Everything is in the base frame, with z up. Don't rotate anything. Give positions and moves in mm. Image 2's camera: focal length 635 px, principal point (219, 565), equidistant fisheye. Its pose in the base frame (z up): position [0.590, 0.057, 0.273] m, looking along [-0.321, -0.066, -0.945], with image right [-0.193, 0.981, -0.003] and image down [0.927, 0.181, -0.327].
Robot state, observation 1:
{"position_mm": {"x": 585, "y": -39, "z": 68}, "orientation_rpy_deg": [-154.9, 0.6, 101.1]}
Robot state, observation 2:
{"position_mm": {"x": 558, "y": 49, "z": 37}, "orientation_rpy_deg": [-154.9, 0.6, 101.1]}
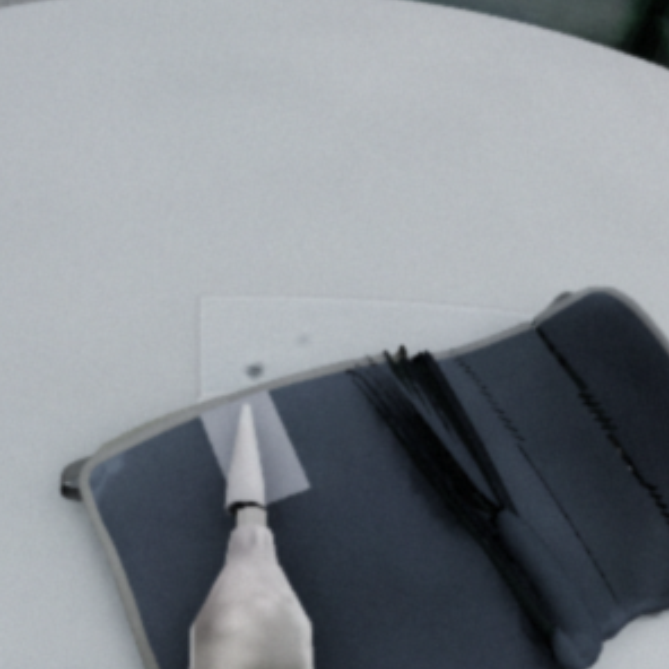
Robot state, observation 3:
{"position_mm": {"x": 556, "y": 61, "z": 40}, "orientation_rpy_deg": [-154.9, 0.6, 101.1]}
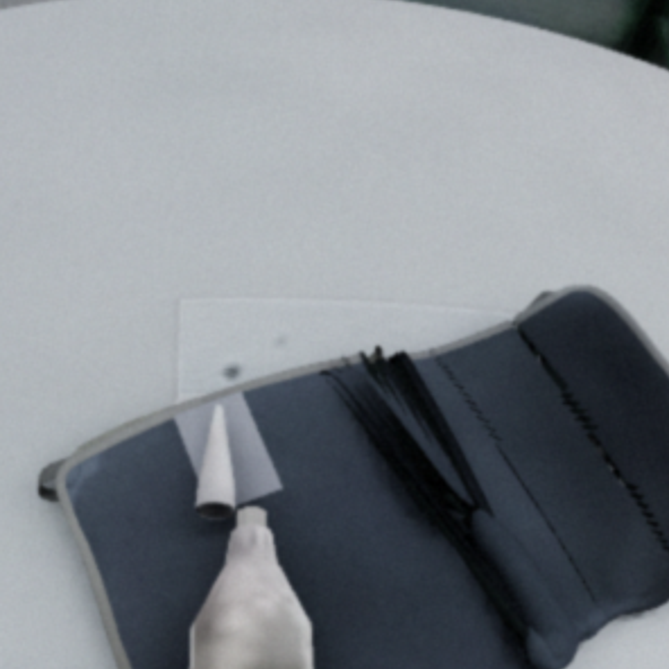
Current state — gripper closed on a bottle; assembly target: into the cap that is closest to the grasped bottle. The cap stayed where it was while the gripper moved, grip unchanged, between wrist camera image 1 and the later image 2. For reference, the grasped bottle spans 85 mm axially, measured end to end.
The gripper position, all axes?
{"x": 556, "y": 61, "z": 40}
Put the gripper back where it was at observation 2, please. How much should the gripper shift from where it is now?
{"x": 2, "y": -12, "z": -3}
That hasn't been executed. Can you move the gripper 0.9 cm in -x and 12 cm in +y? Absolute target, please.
{"x": 547, "y": 181, "z": 40}
